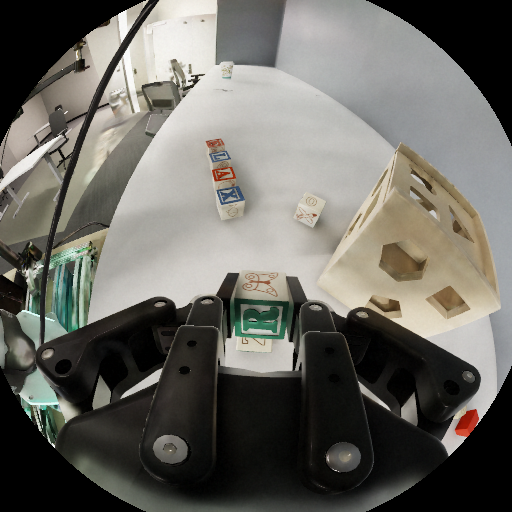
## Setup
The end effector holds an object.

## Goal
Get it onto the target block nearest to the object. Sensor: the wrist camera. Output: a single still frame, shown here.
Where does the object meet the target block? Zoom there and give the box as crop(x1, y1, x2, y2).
crop(210, 250, 330, 370)
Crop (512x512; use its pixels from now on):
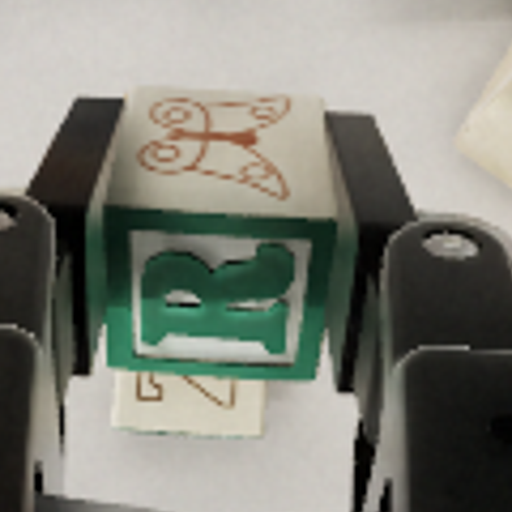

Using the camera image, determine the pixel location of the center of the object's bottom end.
[215, 306]

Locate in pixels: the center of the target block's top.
[193, 357]

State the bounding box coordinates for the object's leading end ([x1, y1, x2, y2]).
[103, 238, 317, 385]

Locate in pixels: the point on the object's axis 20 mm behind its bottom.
[221, 203]

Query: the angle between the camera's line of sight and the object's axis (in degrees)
46

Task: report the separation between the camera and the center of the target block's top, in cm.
16.2 cm

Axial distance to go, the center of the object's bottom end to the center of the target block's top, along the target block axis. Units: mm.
Can't tell exactly from nearly end-on: about 29 to 46 mm. A side view would help.

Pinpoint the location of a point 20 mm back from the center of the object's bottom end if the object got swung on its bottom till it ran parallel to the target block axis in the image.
[232, 280]

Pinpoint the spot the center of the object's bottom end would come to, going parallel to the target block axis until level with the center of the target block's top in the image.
[196, 337]

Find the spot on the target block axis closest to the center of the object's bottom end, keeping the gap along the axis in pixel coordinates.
[213, 332]

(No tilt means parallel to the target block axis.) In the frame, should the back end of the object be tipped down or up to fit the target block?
down

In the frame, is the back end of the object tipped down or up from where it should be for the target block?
up

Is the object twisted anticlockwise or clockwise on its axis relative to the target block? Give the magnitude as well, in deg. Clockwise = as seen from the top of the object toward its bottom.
2° clockwise

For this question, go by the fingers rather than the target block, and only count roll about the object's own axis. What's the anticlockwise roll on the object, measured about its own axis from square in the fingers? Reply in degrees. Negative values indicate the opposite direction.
-1

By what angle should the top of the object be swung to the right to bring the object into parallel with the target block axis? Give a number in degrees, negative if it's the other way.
2

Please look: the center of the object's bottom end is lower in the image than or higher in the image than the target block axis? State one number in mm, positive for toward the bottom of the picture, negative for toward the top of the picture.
-4.0

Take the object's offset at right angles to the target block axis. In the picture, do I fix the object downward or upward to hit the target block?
Fix it downward in the picture.
